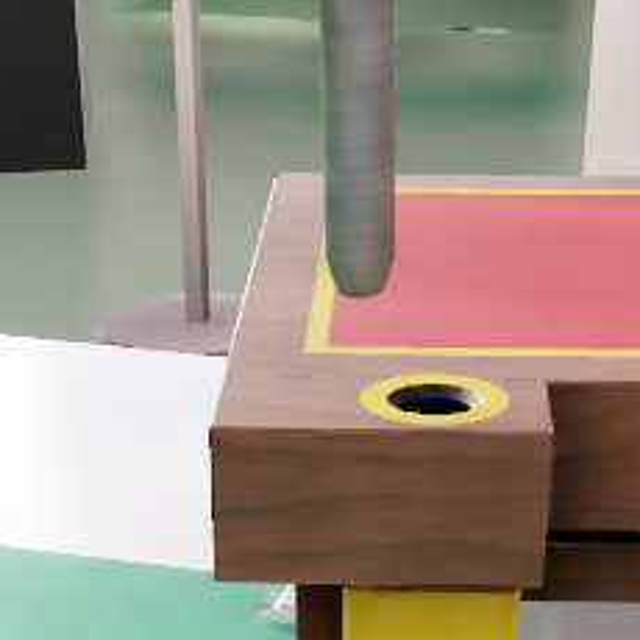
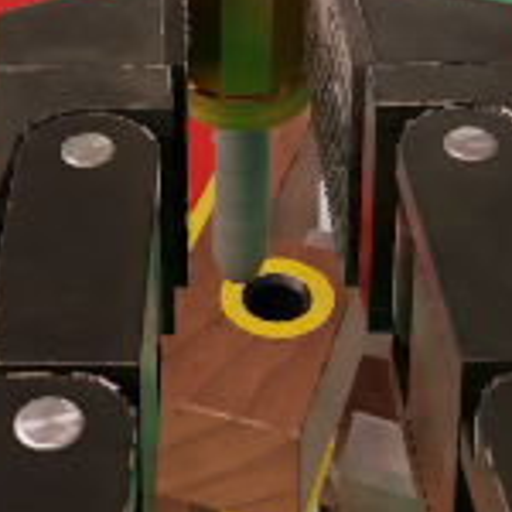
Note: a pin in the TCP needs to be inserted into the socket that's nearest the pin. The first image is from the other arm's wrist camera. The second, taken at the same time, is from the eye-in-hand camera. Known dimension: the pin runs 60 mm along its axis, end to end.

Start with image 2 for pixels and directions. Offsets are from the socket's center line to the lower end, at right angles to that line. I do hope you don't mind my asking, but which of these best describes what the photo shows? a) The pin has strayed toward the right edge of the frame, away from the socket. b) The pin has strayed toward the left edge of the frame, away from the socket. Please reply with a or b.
b
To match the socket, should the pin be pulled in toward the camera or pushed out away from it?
Pushed out
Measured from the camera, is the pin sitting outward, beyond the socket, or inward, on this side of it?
Inward
